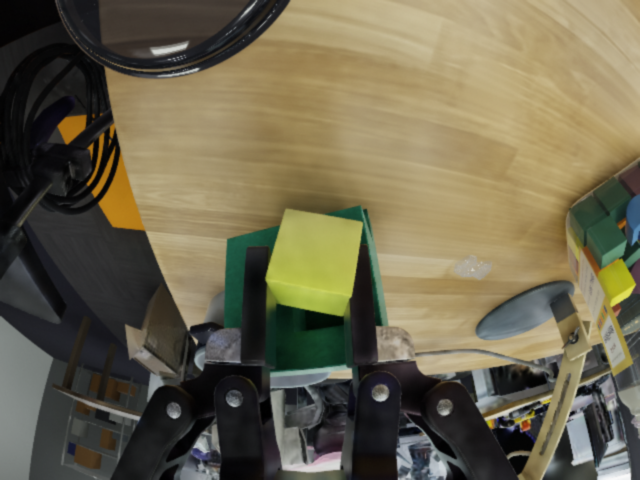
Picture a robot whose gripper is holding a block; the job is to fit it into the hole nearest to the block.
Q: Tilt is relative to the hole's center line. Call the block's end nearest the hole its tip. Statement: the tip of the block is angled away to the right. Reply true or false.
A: false
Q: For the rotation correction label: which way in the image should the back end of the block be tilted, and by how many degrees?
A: Left, 18.0°
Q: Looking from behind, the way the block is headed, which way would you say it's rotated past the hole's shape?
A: Clockwise.
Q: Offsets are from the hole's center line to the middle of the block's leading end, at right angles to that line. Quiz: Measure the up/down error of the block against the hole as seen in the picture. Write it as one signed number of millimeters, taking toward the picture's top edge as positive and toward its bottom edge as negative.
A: +5 mm
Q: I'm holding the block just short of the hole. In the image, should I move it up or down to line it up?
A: down
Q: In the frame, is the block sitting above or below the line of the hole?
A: Above
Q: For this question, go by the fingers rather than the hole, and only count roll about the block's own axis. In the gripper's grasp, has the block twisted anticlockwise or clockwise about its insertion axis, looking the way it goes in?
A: Clockwise
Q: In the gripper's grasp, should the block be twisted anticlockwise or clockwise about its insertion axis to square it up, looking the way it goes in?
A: Anticlockwise
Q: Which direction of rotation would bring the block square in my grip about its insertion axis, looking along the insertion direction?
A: Counterclockwise
